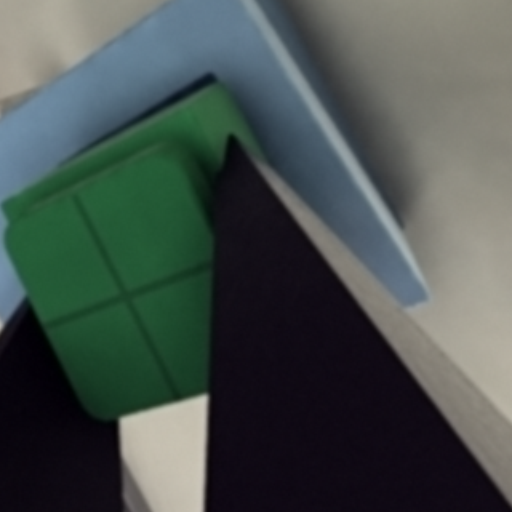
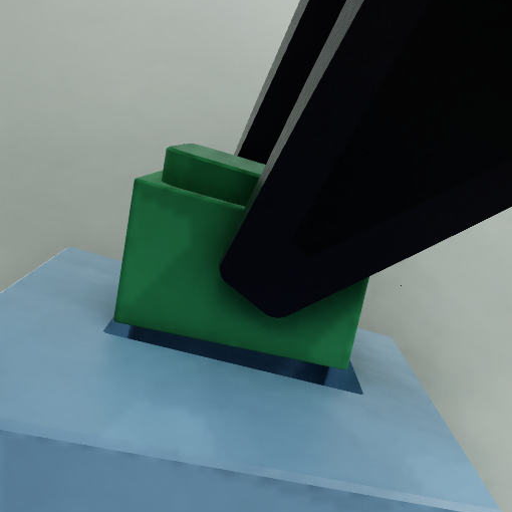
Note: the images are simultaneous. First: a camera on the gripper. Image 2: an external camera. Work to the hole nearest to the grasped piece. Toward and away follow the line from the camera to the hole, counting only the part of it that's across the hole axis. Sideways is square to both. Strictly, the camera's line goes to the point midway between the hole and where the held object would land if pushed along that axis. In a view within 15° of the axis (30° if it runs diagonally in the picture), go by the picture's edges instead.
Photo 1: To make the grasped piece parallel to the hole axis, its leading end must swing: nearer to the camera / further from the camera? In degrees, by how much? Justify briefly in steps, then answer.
If it were straight, the grasped piece would be seen about 31° from end-on
It's seen about 30° from end-on
Its tail end leans 31 - 30 = 1° nearer to the camera, so its leading end points further from the camera
Answer: 1° nearer
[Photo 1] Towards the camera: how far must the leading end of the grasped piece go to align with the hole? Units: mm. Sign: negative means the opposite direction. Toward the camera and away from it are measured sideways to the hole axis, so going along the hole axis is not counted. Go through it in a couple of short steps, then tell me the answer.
Photo 1: leading end at x=186, y=205, hole at x=182, y=207
Photo 2: leading end at x=244, y=320, hole at x=244, y=332
Let g be the gap along the axis, d the offset away from photo 1's camera, and s the offset to the right in photo 1
s ≈ 0.5 mm
In photo 1 it looks -0.6 mm out along the axis: 0.52 g + 0.85 d - 0.01 s = -0.6
In photo 2 it looks 2.0 mm out along the axis: 0.97 g - 0.22 d + 0.15 s = 2.0
Solving: g = 1.6 mm, d = -1.7 mm
Answer: -1.7
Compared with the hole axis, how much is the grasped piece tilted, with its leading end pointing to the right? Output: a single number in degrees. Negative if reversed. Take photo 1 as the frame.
3
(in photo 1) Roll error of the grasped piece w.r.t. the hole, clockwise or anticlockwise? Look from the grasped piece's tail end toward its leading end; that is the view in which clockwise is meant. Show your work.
Across its leading end, its midline runs from x=142, y=121 to x=232, y=291
Matched to the hole, that would run from x=138, y=123 to x=236, y=290
So it's rolled about 3° clockwise
Answer: clockwise
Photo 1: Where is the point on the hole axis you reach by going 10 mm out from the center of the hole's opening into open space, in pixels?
x=165, y=239
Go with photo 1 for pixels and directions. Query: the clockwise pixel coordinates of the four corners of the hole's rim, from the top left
x=55, y=165, x=211, y=70, x=329, y=255, x=156, y=327
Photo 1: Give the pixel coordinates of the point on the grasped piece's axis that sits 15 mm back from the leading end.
x=154, y=254
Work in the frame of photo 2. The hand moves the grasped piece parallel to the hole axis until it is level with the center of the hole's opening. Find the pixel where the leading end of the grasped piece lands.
x=242, y=329
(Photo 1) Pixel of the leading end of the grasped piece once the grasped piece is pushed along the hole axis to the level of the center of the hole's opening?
x=188, y=201
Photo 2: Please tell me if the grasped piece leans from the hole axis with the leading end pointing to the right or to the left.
right
